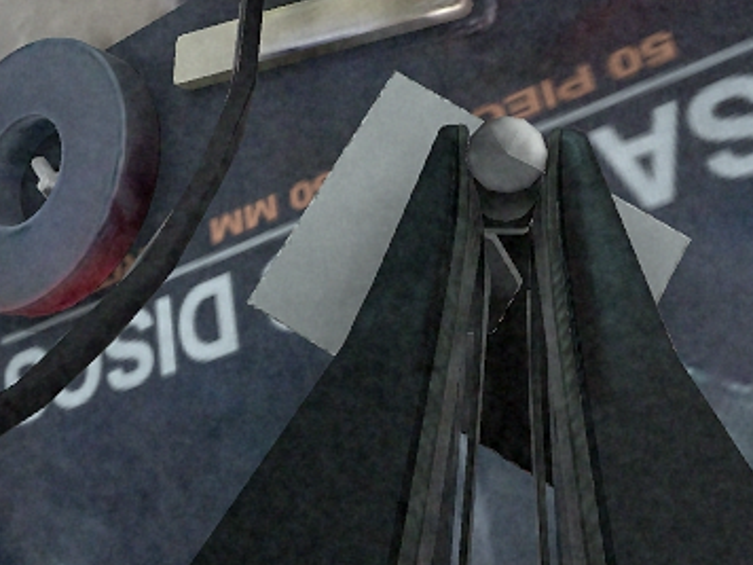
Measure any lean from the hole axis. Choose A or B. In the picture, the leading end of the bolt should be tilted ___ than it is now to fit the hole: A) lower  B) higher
B
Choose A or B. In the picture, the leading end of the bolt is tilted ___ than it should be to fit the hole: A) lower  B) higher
A
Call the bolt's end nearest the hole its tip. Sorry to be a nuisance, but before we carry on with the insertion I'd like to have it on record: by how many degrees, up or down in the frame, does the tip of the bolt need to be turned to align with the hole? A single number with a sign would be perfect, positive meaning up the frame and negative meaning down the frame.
+2°
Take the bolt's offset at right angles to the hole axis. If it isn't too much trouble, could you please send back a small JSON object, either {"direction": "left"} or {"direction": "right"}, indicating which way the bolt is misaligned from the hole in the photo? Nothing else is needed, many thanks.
{"direction": "right"}
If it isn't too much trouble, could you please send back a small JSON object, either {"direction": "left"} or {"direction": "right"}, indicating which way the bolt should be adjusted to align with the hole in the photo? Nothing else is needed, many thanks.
{"direction": "left"}
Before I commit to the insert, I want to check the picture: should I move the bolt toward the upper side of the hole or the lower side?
Move it toward the lower side in the picture.
